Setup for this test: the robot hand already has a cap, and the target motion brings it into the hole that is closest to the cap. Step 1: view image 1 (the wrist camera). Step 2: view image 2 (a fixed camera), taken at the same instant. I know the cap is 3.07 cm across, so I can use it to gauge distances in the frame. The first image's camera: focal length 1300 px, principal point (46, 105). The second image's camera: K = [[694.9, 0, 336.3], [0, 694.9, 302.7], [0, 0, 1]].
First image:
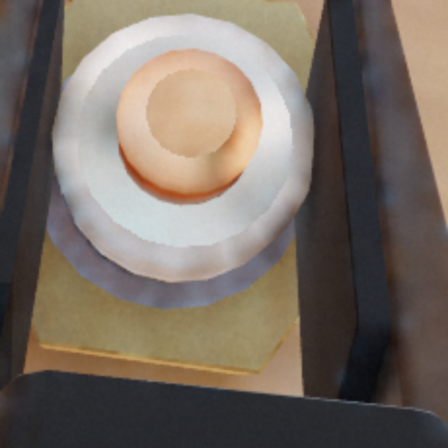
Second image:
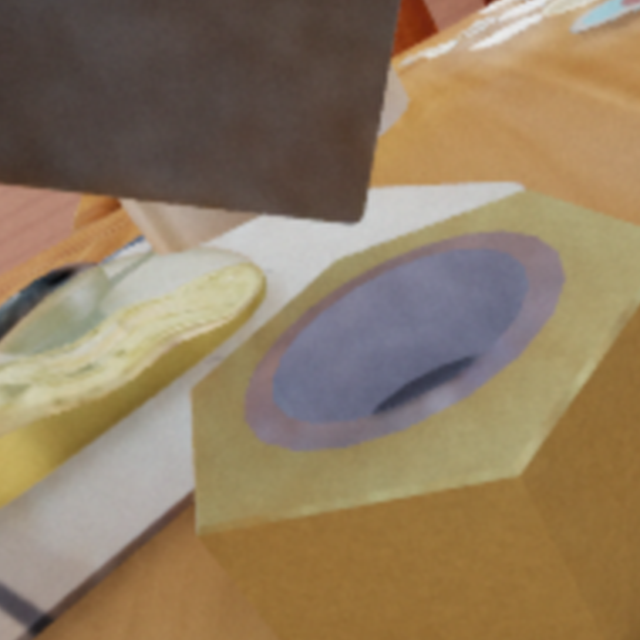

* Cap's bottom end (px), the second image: (279, 172)
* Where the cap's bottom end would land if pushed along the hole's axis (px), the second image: (373, 337)
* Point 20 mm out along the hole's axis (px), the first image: (180, 145)
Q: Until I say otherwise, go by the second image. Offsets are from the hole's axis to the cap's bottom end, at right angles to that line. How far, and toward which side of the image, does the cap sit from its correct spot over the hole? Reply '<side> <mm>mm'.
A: left 3mm
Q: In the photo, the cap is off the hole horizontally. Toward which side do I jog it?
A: The right side
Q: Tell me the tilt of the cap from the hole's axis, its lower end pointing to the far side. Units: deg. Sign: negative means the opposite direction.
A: -1.4
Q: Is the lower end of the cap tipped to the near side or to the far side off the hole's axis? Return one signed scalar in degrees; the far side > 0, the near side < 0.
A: -1.4
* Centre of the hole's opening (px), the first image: (170, 168)
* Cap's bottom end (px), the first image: (177, 162)
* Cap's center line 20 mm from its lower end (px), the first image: (184, 137)
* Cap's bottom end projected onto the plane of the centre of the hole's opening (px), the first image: (167, 186)
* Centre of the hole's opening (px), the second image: (392, 326)
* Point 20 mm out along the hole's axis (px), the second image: (312, 179)
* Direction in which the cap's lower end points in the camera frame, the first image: [0.06, 0.19, 0.98]
